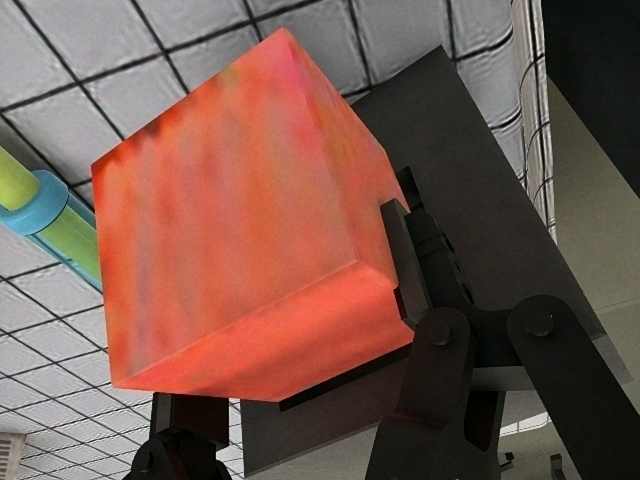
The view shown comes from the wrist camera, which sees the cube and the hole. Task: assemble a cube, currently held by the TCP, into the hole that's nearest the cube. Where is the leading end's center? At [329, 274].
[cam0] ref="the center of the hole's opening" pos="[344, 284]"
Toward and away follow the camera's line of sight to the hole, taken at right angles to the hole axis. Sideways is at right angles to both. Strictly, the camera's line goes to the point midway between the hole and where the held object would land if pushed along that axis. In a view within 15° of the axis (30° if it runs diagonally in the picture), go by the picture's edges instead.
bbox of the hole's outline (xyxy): [258, 165, 471, 415]
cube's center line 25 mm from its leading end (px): [292, 254]
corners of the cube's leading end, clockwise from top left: [233, 239], [385, 149], [461, 321], [271, 405]
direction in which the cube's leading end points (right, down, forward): [0.49, 0.31, 0.81]
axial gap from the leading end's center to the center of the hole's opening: 9.5 mm
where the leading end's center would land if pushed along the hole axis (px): [344, 285]

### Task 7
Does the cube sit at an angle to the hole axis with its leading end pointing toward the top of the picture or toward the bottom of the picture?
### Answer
up

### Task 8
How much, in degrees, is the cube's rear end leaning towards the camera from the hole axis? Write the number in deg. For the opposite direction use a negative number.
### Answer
11

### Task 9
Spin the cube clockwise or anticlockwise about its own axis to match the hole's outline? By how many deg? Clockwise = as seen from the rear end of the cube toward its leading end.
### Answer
1° clockwise

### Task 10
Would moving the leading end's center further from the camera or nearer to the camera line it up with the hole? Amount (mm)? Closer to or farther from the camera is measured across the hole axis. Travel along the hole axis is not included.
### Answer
0.1 mm nearer

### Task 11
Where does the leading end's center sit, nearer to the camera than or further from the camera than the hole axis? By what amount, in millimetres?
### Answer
0.1 mm further
